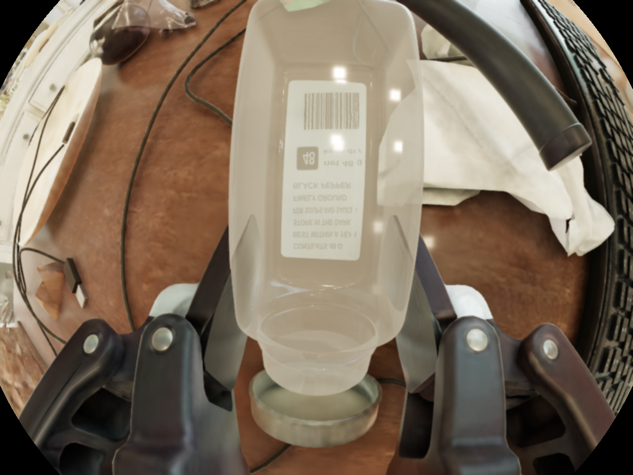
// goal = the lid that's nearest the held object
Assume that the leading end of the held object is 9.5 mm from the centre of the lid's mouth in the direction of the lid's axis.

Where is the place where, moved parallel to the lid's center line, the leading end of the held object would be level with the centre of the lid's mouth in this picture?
[315, 382]
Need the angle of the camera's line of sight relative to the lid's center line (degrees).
62
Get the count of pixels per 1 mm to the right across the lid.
2.9
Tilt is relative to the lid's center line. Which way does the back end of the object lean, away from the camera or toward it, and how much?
Toward the camera, 18 degrees.
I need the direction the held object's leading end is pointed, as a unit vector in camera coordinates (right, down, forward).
[-0.04, 0.98, 0.18]
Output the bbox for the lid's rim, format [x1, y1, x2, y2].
[253, 363, 377, 419]
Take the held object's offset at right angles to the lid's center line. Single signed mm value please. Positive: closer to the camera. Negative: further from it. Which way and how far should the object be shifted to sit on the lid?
3.1
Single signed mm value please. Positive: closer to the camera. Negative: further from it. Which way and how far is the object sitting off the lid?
-3.1
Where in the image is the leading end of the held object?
[316, 358]
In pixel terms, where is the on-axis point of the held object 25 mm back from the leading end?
[320, 293]
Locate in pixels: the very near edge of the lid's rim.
[314, 420]
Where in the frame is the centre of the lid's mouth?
[315, 385]
